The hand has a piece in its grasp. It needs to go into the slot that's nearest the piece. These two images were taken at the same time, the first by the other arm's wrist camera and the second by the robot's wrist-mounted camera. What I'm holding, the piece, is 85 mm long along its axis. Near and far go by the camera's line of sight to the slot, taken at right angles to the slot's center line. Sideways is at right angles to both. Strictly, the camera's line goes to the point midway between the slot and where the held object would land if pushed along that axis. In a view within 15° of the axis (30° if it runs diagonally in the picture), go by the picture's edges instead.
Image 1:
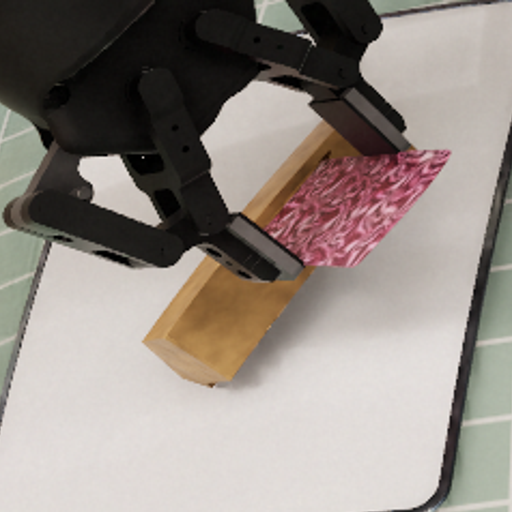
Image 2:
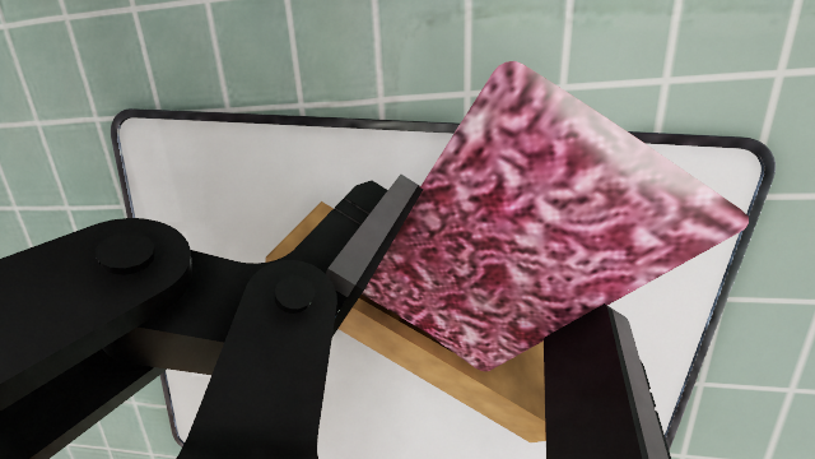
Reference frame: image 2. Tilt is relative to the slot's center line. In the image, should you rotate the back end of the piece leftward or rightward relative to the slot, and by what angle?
Leftward, 5°

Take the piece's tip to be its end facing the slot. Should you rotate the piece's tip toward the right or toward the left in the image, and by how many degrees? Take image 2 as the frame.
Toward the right, 5°

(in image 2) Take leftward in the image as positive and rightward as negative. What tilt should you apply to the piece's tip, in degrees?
-5°

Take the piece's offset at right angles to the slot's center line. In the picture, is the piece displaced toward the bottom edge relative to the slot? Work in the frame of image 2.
Yes

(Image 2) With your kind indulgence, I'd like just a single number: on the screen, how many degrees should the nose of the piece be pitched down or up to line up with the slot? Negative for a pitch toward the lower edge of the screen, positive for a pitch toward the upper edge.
+4°

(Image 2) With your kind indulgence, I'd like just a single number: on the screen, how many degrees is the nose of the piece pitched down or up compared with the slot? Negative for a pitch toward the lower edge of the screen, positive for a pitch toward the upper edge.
-4°

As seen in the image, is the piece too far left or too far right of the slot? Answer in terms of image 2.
Too far right
